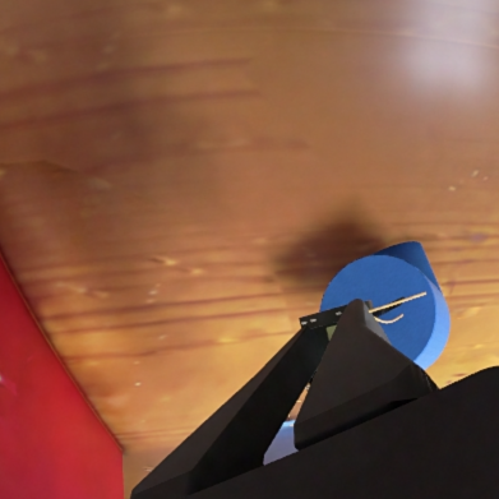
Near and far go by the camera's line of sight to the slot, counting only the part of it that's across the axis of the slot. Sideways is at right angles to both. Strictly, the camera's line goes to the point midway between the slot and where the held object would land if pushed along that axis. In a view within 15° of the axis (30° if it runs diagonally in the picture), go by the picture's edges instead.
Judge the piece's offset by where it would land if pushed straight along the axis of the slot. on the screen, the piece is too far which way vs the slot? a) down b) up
a
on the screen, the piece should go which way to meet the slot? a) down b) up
b
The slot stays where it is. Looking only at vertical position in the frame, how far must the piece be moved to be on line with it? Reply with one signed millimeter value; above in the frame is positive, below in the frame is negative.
+3.0 mm
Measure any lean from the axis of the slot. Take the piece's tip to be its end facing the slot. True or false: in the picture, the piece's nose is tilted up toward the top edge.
True
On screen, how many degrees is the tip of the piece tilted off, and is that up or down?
8.6°, up
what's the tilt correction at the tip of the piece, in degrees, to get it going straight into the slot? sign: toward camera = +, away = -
+9.4°
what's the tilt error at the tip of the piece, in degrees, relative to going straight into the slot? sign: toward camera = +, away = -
-9.4°
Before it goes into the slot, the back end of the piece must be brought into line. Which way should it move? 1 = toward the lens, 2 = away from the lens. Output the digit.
2
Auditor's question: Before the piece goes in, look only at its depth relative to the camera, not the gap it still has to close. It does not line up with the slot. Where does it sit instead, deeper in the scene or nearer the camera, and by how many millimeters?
Nearer the camera, 9.0 mm
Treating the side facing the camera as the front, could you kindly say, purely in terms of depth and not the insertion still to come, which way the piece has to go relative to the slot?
Toward the back
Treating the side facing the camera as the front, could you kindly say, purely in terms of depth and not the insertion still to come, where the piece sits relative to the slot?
In front of it
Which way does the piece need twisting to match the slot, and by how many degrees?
Counterclockwise, 12.1°
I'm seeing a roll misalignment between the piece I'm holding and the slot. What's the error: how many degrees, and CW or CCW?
12.1° CW
